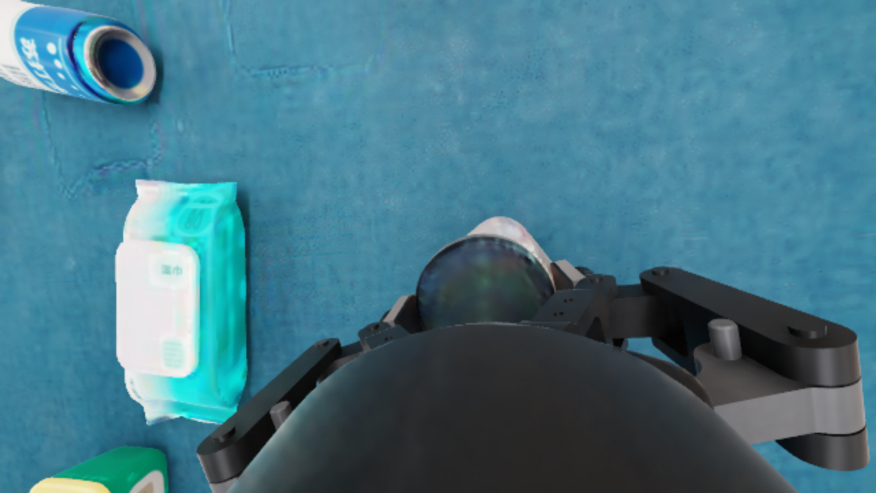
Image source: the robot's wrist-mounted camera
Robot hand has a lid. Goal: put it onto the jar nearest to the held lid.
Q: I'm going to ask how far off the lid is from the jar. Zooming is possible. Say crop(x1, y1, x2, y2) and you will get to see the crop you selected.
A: crop(340, 110, 610, 380)
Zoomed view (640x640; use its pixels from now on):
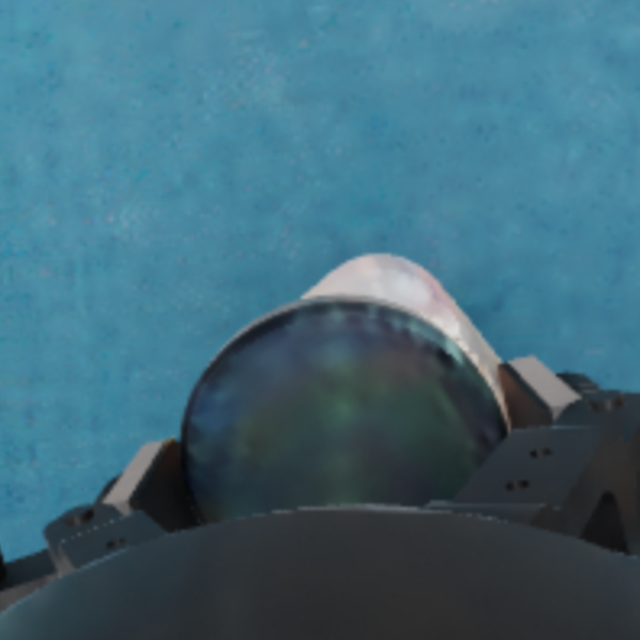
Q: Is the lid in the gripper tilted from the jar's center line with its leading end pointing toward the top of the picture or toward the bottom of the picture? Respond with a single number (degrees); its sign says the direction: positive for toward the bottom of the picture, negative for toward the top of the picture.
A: -8.4
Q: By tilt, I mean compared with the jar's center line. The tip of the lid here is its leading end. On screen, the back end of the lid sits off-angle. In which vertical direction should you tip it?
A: Up
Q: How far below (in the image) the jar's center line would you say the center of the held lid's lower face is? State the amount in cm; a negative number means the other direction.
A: 0.1
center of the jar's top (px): (370, 430)
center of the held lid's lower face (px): (342, 449)
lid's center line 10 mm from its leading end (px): (343, 466)
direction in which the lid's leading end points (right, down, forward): [0.12, -0.19, 0.97]
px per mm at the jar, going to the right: 4.3
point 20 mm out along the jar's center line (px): (373, 446)
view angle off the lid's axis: 19.6°
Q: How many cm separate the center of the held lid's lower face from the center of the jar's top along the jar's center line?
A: Unclear from nearly end-on: roughly 1.6 to 3.7 cm. A look from the side would settle it.
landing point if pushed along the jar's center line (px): (342, 432)
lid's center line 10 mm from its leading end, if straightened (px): (342, 459)
